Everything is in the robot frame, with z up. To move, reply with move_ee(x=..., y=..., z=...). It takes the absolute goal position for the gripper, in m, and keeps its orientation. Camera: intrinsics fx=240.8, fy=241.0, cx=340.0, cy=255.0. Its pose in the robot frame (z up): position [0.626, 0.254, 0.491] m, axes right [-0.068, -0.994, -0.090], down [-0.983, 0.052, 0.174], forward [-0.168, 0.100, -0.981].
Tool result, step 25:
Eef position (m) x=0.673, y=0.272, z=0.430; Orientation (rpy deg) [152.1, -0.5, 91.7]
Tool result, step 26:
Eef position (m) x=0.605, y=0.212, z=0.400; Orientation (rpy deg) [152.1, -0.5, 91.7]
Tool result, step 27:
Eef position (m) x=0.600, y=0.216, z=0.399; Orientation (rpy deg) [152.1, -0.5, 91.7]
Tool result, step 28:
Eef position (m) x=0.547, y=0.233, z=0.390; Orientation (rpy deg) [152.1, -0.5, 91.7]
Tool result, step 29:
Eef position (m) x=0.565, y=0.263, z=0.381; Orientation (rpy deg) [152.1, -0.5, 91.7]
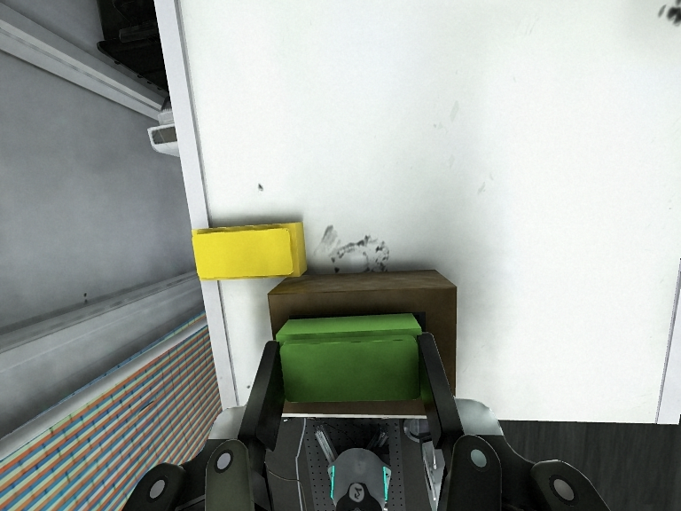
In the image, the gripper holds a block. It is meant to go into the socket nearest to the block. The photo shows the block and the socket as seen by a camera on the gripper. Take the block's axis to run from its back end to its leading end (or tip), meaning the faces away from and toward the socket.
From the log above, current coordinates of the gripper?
x=0.565, y=0.263, z=0.381
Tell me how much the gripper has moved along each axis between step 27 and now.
x=-0.035, y=0.047, z=-0.018
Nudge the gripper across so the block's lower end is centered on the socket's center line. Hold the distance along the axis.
move_ee(x=0.564, y=0.260, z=0.381)
